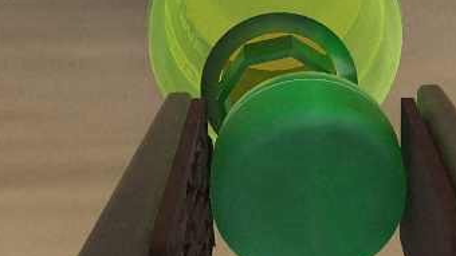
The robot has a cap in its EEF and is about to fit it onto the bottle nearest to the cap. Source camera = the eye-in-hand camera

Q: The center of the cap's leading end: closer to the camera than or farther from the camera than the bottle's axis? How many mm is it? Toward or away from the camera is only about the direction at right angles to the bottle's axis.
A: Closer, 2 mm
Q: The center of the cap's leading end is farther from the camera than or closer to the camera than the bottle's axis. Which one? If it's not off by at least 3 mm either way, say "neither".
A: neither
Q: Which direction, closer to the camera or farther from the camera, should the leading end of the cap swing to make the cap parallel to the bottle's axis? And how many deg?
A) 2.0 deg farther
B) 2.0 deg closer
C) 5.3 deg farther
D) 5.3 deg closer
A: C
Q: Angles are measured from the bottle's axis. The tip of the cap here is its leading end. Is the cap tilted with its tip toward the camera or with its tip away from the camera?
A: It's tilted 5.3° with its tip toward the camera.
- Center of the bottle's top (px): (280, 111)
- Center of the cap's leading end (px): (306, 153)
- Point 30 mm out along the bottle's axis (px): (284, 173)
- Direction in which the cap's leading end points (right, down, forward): [-0.09, -0.31, 0.95]
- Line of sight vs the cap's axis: 27.3 deg
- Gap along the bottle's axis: 27 mm
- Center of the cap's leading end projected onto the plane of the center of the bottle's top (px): (299, 101)
